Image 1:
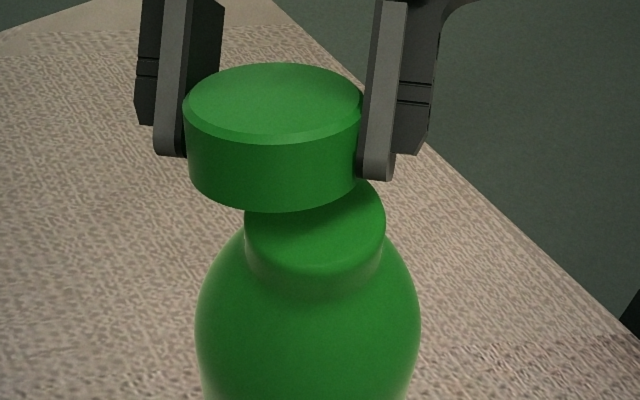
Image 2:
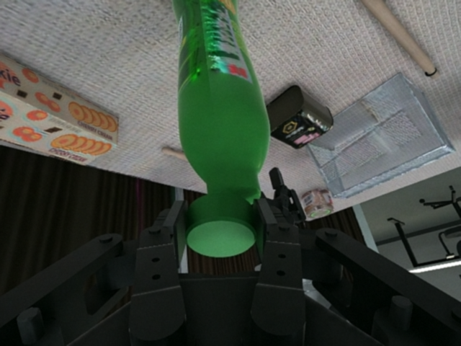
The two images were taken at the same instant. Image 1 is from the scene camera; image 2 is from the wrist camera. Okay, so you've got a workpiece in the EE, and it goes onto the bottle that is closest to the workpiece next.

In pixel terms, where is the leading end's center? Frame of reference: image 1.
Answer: (276, 164)
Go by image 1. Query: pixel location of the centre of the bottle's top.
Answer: (315, 211)
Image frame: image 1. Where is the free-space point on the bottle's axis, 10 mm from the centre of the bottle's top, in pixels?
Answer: (317, 183)
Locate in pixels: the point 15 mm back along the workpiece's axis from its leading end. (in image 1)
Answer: (274, 105)
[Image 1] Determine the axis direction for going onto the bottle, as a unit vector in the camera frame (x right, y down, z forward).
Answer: [-0.05, 0.64, 0.77]
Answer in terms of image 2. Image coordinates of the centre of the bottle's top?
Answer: (235, 199)
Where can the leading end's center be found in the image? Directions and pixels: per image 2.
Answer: (220, 214)
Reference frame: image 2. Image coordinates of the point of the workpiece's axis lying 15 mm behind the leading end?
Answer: (220, 236)
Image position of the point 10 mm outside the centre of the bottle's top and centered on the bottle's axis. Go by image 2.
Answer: (237, 214)
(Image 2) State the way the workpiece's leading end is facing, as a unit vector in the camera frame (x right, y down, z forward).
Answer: [-0.03, -0.70, 0.72]
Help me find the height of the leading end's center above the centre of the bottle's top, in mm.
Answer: 10.0 mm
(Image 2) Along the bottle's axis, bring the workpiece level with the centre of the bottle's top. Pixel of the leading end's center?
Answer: (218, 199)
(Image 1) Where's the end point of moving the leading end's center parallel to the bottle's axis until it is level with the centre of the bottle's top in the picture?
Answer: (276, 192)
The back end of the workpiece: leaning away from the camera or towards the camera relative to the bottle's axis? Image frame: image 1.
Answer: Away
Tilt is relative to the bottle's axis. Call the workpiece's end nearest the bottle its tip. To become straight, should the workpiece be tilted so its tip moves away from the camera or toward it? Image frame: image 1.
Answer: It should be tilted so its tip moves away from the camera.
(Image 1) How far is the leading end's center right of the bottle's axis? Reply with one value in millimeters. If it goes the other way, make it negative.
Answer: -9.5
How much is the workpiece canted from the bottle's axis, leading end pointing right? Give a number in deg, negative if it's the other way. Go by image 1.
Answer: +2.3
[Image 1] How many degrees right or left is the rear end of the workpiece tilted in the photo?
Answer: 2.3° left.
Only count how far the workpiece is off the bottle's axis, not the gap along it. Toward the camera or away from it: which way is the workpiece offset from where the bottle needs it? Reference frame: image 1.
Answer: Away
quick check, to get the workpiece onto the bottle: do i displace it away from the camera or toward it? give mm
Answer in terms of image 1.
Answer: toward the camera, 5.2 mm
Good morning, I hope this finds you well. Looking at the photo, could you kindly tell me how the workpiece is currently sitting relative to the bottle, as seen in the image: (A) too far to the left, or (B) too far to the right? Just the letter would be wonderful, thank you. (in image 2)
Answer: A
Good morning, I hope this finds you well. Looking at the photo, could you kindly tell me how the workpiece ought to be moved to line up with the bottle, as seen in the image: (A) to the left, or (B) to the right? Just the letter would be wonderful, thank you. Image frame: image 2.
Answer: B
